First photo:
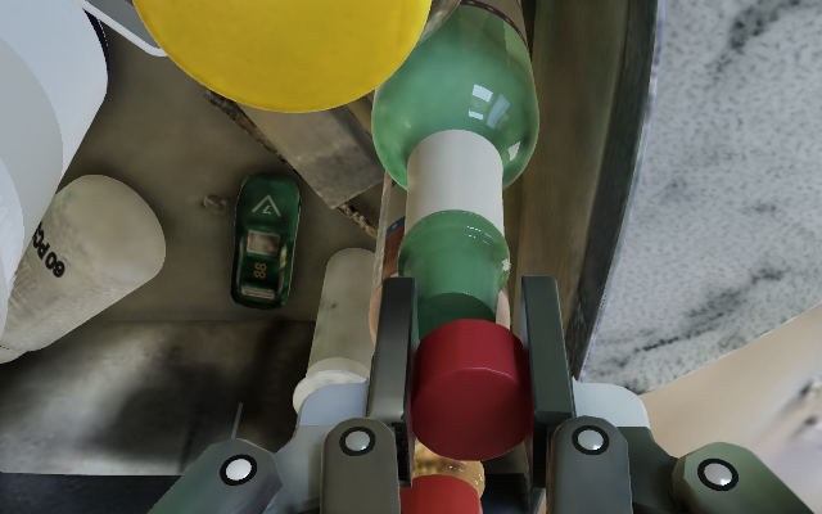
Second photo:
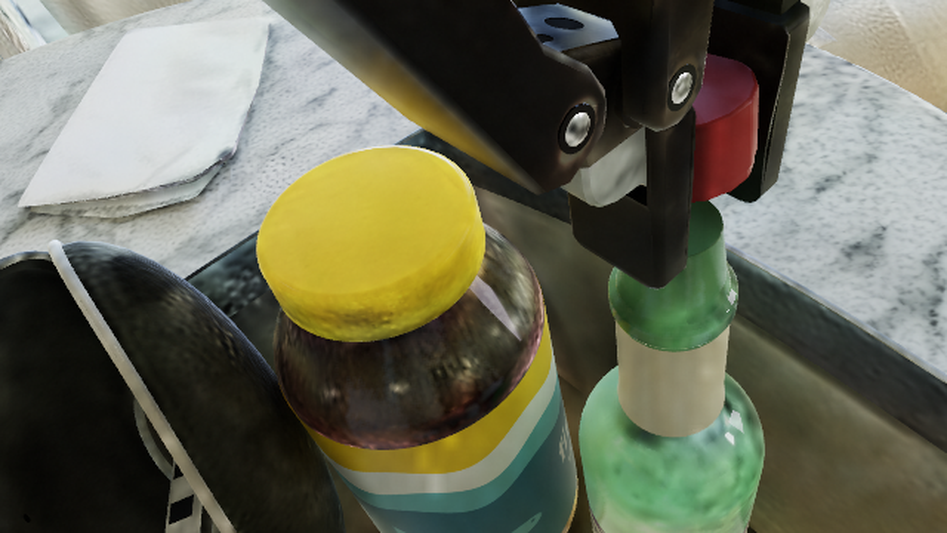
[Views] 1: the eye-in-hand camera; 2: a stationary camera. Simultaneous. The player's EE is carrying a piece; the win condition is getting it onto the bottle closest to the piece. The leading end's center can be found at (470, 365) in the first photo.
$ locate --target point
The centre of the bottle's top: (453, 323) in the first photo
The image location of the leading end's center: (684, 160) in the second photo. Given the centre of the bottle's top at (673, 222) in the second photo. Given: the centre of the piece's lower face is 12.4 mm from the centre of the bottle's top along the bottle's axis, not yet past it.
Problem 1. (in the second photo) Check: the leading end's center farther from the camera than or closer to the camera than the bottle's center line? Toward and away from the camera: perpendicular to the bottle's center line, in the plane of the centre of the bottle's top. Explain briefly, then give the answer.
The second photo: leading end at (684, 160), bottle at (673, 222)
The first photo: leading end at (470, 365), bottle at (453, 323)
Let g be the gap along the axis, d the offset away from the second photo's camera, and s the offset to the right in the second photo
s ≈ 1.6 mm
In the second photo it looks 10.8 mm out along the axis: 0.7 g + 0.71 d - 0.01 s = 10.8
In the first photo it looks 8.1 mm out along the axis: 0.68 g - 0.44 d + 0.58 s = 8.1
Solving: g = 12.5 mm, d = 3.0 mm
Answer: Farther

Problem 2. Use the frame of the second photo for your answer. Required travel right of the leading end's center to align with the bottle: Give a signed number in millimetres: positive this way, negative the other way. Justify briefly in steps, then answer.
Leading end at (684, 160), bottle at (673, 222)
Gap along the axis ≈ 12.4 mm
Pushed straight on, it lands at (682, 211)
Its miss has a component of 8.7 px right
Scale that way ≈ 5.6 px/mm
Offset = 8.7 / 5.6 = 1.6 mm
Answer: -1.6

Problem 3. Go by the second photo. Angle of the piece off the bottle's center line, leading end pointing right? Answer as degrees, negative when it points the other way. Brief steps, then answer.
Leading end at (684, 160)
10 mm back along its center line: (681, 112)
If it were straight, that would be at (685, 114)
The difference has a component of 4.5 px left
At about 6.35 px/mm, that's 4.5 / 6.35 = 0.7 mm
Its rear end leans asin(0.7 / 10) = 4° that way, so its leading end points right
Answer: 4

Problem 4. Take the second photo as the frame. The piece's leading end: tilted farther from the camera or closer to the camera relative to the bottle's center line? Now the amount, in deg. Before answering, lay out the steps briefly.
Leading end at (684, 160)
10 mm back along its center line: (681, 112)
If it were straight, that would be at (685, 114)
The difference has a component of 2.3 px farther from the camera
At about 3.77 px/mm, that's 2.3 / 3.77 = 0.6 mm
Its rear end leans asin(0.6 / 10) = 3° that way, so its leading end points closer to the camera
Answer: Closer, 3 degrees
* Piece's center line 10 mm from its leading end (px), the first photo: (471, 400)
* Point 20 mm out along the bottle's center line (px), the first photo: (453, 396)
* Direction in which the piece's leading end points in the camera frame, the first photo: [0.04, -0.55, 0.84]
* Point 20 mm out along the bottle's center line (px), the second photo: (675, 137)
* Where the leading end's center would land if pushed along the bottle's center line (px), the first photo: (469, 322)

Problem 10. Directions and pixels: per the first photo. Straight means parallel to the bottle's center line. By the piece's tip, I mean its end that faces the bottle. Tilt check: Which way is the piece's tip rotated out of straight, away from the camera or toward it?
The tip is rotated 5° away from the camera.
